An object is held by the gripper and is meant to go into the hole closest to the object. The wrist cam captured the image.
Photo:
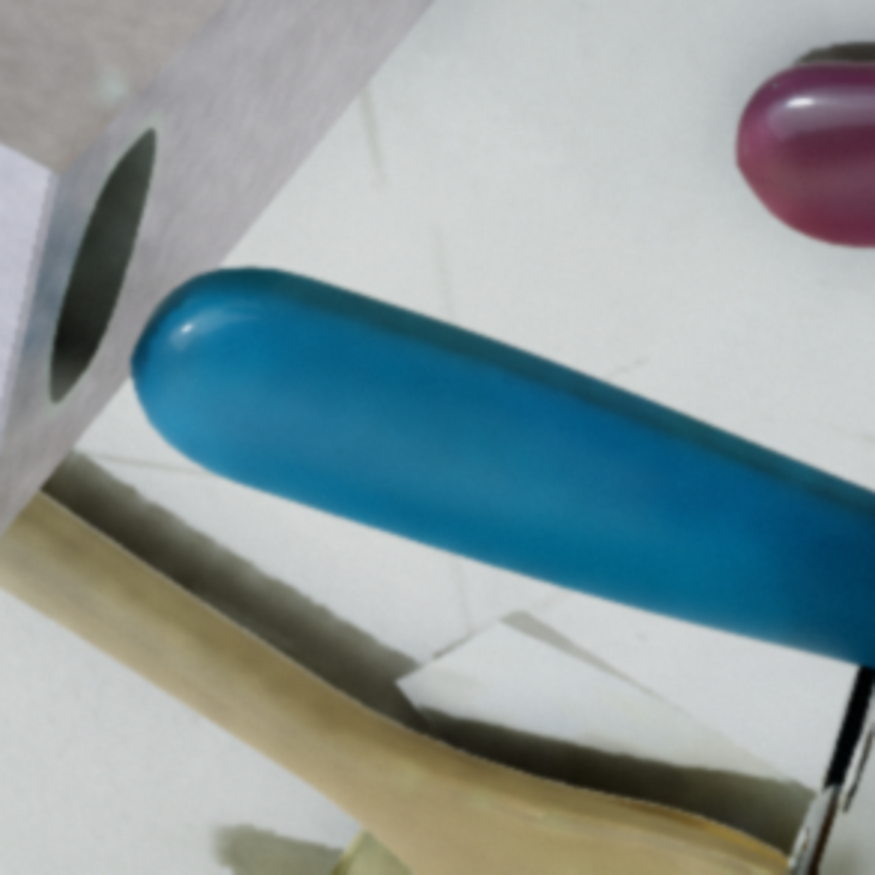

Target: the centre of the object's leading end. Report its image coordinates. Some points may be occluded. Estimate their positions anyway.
(137, 342)
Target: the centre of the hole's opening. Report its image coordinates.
(99, 275)
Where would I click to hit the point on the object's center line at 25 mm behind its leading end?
(442, 449)
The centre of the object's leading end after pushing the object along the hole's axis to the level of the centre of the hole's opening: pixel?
(99, 322)
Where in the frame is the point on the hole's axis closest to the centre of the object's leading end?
(139, 296)
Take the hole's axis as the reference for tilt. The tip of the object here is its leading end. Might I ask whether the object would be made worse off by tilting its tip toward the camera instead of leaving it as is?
Yes
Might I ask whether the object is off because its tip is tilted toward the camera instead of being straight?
Yes
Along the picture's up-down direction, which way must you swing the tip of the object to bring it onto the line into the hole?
Upward
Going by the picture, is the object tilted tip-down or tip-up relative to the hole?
tip-down
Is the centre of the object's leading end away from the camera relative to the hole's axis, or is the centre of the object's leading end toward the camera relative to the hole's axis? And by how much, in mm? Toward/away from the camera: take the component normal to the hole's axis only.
Away, 7.4 mm
